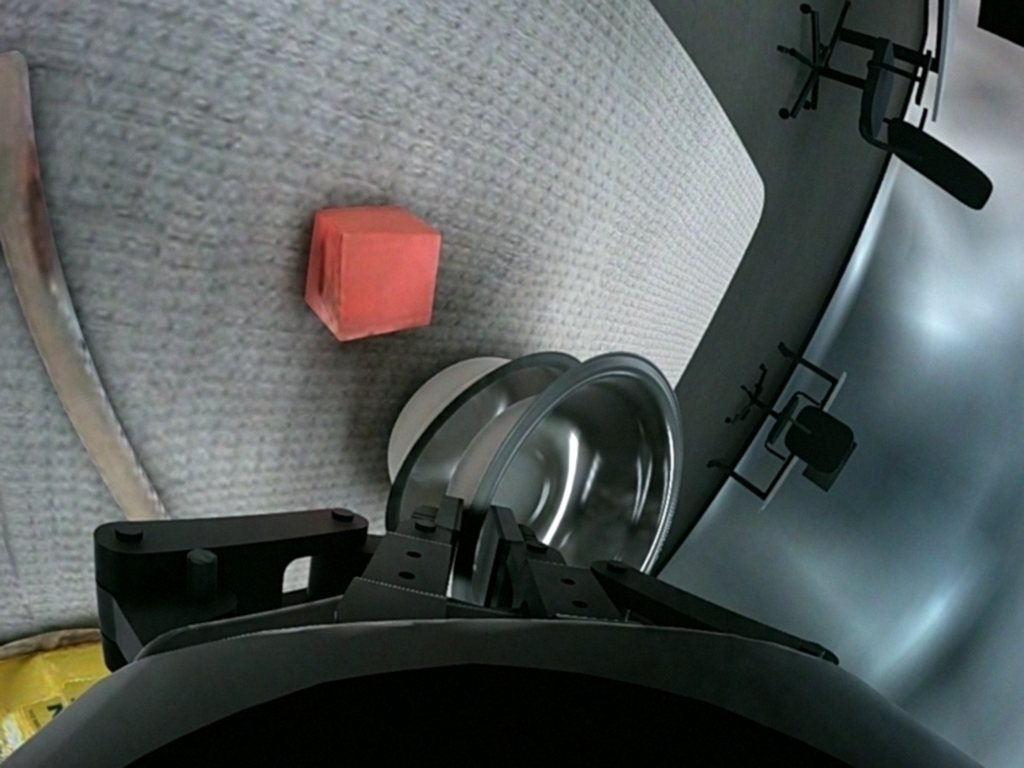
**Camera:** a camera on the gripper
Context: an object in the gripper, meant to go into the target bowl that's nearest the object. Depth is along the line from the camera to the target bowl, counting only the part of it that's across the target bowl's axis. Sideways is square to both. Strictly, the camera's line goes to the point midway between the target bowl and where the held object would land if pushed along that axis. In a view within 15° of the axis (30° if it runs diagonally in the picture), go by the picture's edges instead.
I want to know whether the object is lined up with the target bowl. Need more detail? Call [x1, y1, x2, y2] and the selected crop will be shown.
[270, 190, 730, 650]
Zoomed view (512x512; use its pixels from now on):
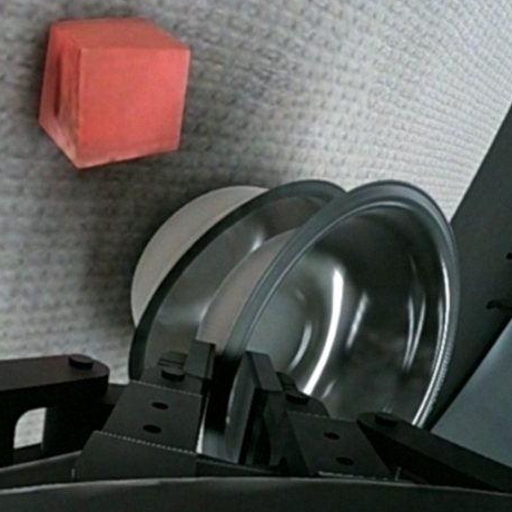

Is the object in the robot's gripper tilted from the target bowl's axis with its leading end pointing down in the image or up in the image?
Down

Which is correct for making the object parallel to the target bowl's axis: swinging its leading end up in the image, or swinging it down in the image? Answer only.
Up

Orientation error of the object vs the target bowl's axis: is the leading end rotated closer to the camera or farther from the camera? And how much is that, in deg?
Farther, 16°

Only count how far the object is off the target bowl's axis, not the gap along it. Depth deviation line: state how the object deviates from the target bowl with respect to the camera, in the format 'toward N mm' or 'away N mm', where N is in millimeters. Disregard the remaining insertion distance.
toward 25 mm

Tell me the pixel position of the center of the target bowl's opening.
[256, 310]

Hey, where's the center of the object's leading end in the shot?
[271, 336]

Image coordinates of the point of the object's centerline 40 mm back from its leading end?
[352, 374]

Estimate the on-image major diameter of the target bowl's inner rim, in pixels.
261 px

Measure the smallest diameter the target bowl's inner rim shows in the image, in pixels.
131 px

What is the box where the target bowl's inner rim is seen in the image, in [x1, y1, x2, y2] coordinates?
[145, 197, 348, 406]

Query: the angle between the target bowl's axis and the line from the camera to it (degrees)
61°

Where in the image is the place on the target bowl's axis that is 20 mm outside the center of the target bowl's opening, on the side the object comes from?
[286, 338]

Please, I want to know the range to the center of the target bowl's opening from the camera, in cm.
24.3 cm

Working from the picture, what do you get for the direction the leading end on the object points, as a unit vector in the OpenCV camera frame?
[-0.68, -0.18, 0.71]

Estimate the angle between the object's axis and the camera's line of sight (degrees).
50°

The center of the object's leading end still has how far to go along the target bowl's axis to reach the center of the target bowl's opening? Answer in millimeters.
26 mm

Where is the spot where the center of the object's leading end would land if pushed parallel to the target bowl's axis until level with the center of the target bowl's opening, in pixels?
[229, 296]

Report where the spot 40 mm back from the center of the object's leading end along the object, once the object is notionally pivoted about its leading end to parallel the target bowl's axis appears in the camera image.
[345, 404]
